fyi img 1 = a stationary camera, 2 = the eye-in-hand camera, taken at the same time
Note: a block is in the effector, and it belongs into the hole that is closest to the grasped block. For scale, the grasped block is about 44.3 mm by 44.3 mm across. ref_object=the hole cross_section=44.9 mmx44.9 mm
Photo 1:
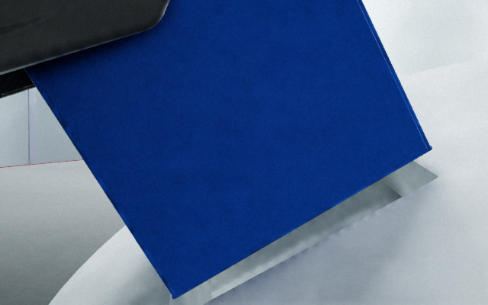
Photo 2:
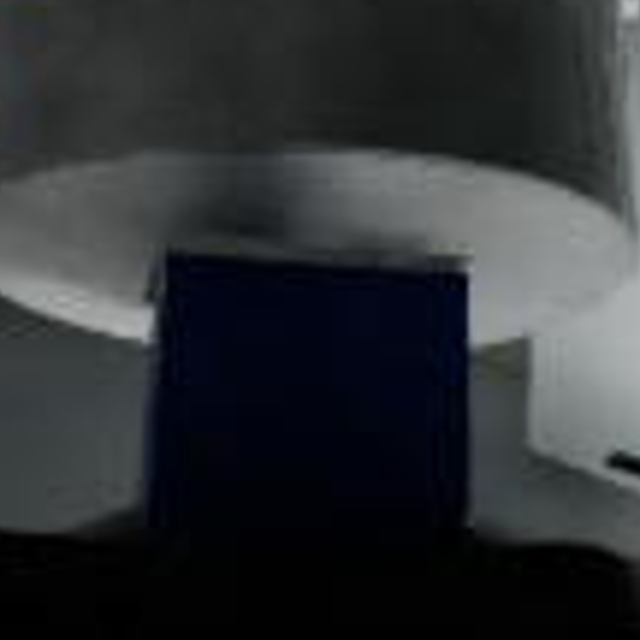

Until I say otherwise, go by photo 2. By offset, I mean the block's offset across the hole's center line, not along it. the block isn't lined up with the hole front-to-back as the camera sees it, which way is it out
back, away from the camera
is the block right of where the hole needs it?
yes
